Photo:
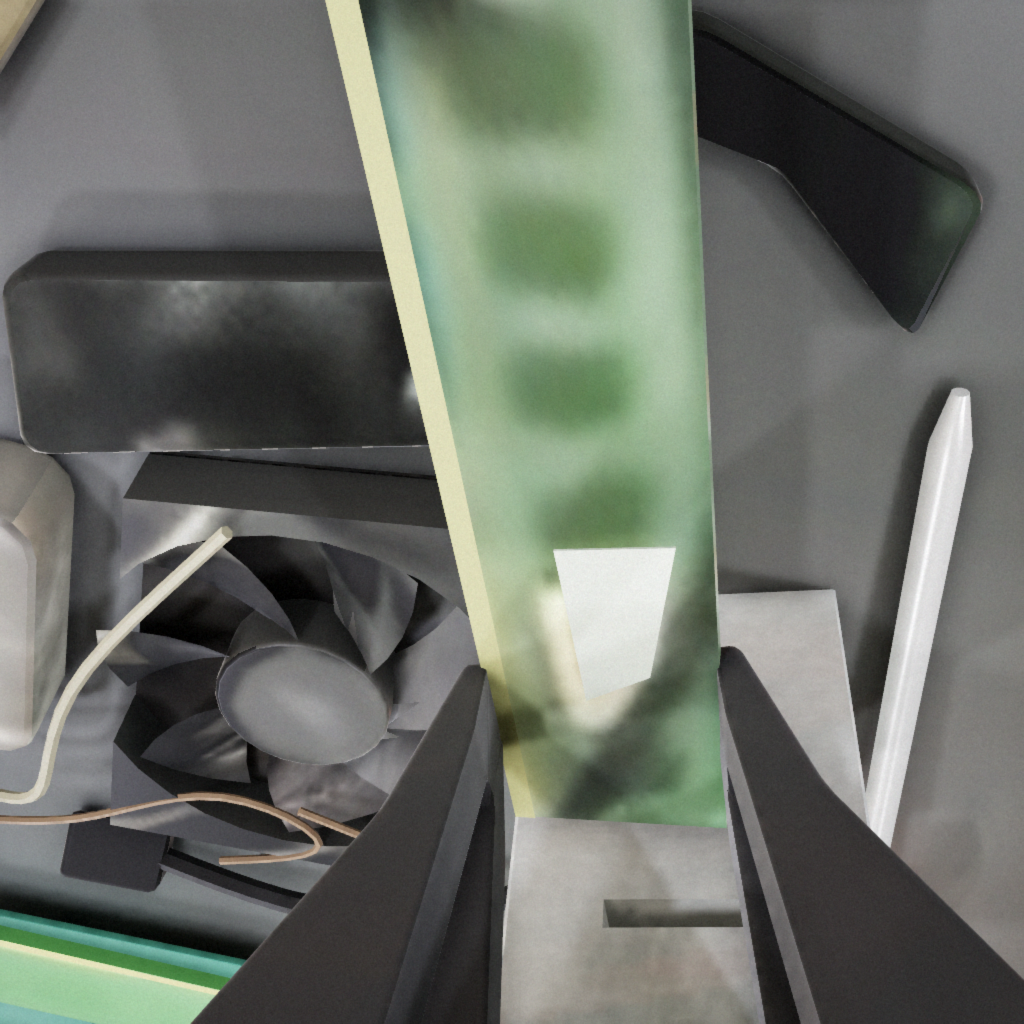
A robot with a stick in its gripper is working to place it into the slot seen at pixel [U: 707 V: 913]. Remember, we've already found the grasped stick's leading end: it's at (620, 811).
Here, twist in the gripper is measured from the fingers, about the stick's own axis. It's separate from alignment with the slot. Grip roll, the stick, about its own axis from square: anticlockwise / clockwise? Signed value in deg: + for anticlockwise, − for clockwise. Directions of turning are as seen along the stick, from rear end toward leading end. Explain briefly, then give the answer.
Across its leading end, its midline runs from (517, 805) to (727, 817)
Square in the fingers, that would run from (516, 817) to (726, 804)
So it's rolled about 8° clockwise
So: -8

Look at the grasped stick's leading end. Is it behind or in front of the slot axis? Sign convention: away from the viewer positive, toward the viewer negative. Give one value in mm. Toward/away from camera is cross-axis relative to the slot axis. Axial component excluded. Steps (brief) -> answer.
Leading end at (620, 811), slot at (707, 913)
Gap along the axis ≈ 16.4 mm
Pushed straight in, it lands at (631, 875)
Its miss has a component of 45.8 px away from the viewer
Scale that way ≈ 6.02 px/mm
Offset = 45.8 / 6.02 = 7.6 mm
So: 7.6

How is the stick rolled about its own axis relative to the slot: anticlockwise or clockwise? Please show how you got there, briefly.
Across its leading end, its midline runs from (517, 805) to (727, 817)
Matched to the slot, that would run from (516, 811) to (727, 810)
So it's rolled about 4° clockwise
So: Clockwise

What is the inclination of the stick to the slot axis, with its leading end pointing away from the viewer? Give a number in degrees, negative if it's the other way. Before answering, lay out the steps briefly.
If it were straight, the stick would be seen about 36° from end-on
It's seen about 36° from end-on
Its rear end leans 36 - 36 = 0°
So: 0

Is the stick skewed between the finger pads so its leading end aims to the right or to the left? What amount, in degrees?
0 deg

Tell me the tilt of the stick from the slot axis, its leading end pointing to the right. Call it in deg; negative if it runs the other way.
-1
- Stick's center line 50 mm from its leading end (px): (584, 553)
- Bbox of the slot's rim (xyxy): [602, 899, 816, 928]
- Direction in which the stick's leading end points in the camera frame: [0.14, 0.76, 0.64]
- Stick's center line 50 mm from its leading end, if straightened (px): (577, 555)
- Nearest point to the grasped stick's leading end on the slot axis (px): (701, 848)
